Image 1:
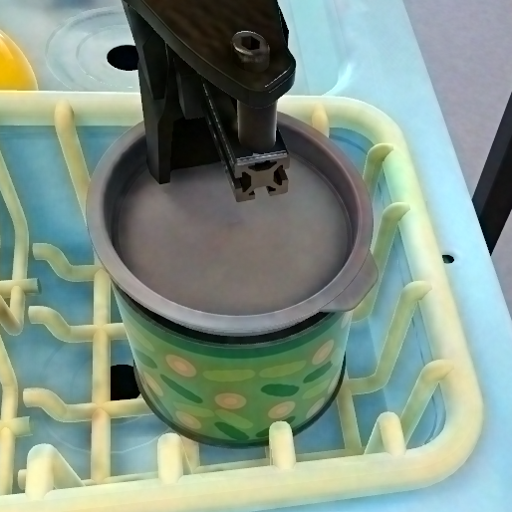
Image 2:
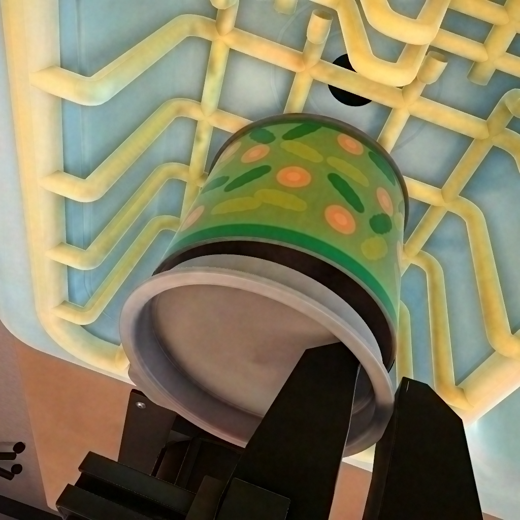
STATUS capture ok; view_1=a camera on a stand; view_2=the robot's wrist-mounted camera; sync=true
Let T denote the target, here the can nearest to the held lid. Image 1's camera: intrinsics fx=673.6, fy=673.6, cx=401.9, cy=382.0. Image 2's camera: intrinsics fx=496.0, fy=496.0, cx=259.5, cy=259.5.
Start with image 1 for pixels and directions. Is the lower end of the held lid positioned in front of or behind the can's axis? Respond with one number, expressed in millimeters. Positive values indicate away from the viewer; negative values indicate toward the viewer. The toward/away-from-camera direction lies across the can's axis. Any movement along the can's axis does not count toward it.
-0.3
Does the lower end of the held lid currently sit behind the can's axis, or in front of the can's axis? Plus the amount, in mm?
0.3 mm in front
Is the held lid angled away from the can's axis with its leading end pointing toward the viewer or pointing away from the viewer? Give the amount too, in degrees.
5 degrees away
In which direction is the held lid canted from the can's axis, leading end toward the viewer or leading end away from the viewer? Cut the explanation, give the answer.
Away
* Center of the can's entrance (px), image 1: (238, 243)
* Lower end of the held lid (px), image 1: (236, 232)
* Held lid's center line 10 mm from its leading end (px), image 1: (235, 206)
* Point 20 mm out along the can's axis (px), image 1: (235, 185)
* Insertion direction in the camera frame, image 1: [-0.18, 0.49, 0.85]
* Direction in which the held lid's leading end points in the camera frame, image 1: [-0.20, 0.41, 0.89]
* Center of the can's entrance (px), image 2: (266, 334)
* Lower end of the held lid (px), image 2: (261, 346)
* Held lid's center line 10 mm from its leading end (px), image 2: (246, 379)
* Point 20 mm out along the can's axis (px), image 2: (245, 403)
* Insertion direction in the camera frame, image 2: [0.24, -0.66, 0.71]
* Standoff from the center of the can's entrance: 4.4 mm
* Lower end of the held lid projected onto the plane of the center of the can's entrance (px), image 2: (265, 333)
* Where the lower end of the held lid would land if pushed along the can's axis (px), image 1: (237, 244)
